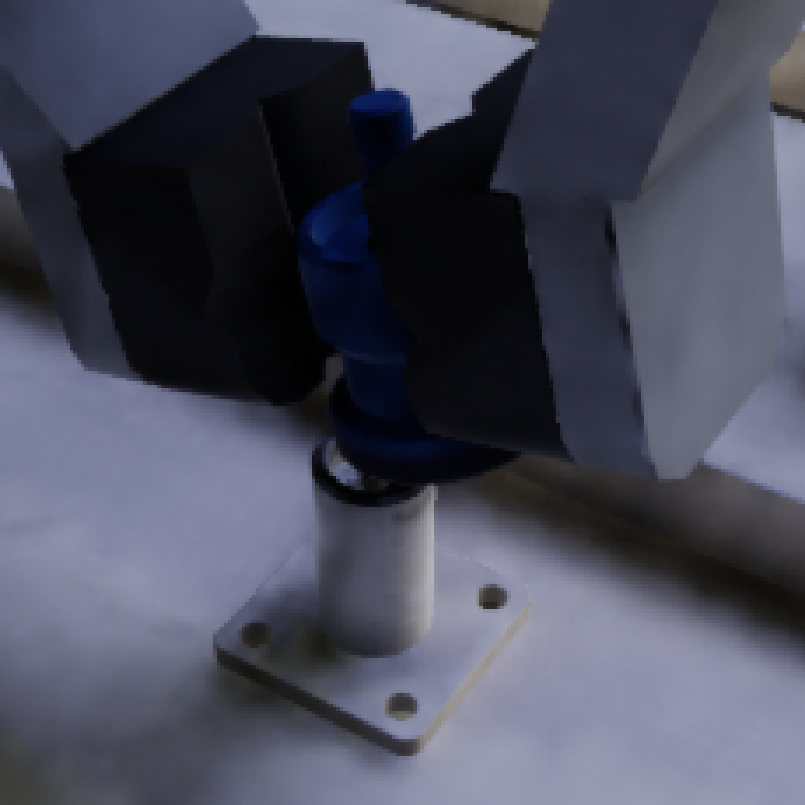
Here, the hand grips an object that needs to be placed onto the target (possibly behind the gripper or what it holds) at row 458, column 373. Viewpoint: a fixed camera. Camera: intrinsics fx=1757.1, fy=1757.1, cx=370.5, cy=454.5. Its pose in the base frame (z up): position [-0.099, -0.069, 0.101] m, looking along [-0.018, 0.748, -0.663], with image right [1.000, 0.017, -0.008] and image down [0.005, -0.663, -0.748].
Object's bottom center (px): [447, 424]
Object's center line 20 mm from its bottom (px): [382, 129]
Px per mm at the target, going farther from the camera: 10.0
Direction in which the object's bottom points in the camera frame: [0.21, 0.83, 0.52]
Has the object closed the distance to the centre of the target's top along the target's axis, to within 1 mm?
No
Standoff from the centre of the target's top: 6.4 mm
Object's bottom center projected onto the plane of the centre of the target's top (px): [445, 499]
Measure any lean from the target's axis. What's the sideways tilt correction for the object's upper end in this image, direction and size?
Right, 12°
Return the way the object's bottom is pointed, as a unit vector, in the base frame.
[0.20, -0.15, -0.97]
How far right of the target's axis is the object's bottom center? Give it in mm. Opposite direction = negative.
+4.8
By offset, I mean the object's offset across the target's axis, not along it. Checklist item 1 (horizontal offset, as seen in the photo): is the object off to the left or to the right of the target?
Right
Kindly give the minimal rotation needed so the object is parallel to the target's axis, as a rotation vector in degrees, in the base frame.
[9, 12, 0]
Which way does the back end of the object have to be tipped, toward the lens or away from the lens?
Toward the lens
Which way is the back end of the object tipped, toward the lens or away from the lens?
Away from the lens
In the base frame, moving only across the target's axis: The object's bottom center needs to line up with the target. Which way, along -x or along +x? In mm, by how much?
-x, 4.8 mm
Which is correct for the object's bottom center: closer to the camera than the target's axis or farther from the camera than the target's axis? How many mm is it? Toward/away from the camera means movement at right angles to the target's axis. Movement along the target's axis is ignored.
Closer, 3.9 mm
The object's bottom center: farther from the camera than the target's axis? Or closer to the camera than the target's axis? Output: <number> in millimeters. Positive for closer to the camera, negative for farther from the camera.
+3.9
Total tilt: 15°
